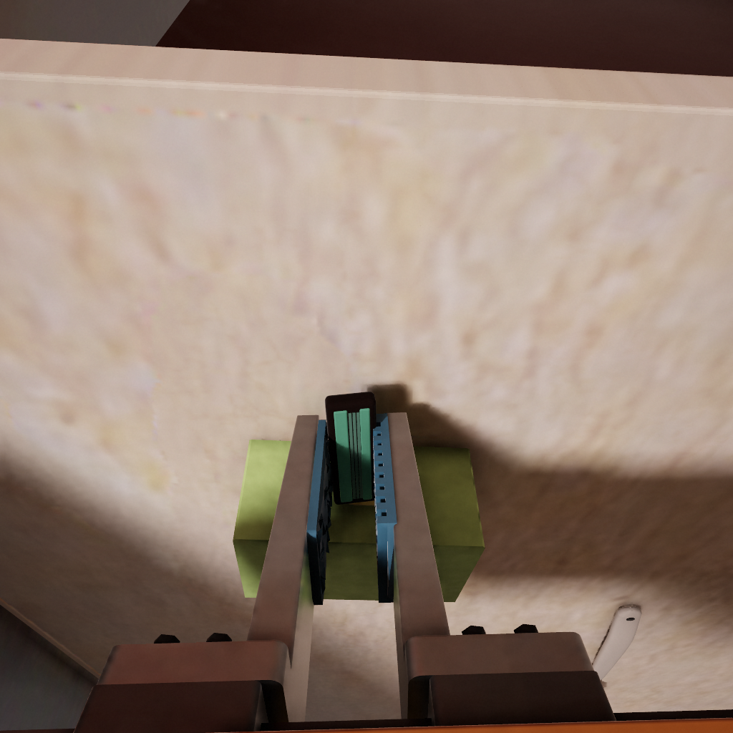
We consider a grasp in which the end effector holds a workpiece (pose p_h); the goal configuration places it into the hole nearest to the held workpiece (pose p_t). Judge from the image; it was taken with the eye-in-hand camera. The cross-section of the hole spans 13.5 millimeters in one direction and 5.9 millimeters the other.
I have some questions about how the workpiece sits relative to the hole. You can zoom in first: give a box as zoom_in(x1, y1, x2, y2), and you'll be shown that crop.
zoom_in(240, 390, 440, 590)
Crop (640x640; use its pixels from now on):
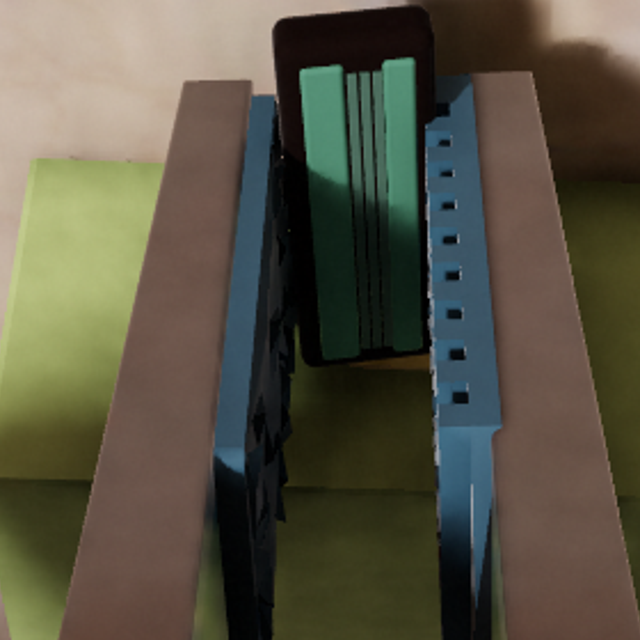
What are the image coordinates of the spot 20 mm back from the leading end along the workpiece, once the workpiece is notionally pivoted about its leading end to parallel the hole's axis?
(385, 225)
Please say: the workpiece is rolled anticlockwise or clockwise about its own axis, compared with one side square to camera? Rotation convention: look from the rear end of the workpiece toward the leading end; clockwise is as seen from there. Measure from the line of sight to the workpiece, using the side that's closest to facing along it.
Anticlockwise
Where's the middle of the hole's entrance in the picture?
(407, 337)
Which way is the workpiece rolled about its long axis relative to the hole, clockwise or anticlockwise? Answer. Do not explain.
Anticlockwise
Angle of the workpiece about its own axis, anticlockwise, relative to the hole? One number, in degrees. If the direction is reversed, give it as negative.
6
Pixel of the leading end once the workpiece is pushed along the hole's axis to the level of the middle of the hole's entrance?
(366, 364)
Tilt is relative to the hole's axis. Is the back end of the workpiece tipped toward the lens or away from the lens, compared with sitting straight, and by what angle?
Away from the lens, 7°
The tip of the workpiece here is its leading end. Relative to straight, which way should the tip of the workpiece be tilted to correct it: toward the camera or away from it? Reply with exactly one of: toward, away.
away
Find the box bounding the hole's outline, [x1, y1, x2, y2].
[335, 308, 478, 367]
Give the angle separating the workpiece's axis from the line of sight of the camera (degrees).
37
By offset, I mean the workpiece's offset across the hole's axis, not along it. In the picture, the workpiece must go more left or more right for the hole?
More right
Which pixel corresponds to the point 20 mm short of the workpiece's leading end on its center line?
(361, 198)
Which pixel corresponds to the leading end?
(369, 345)
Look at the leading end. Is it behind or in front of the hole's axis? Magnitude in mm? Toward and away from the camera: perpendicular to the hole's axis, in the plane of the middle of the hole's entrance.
3.4 mm in front
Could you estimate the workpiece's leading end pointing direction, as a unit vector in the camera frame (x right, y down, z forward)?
[0.02, 0.77, 0.64]
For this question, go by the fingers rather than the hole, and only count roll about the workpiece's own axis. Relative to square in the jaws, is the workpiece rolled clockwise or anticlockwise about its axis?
Anticlockwise
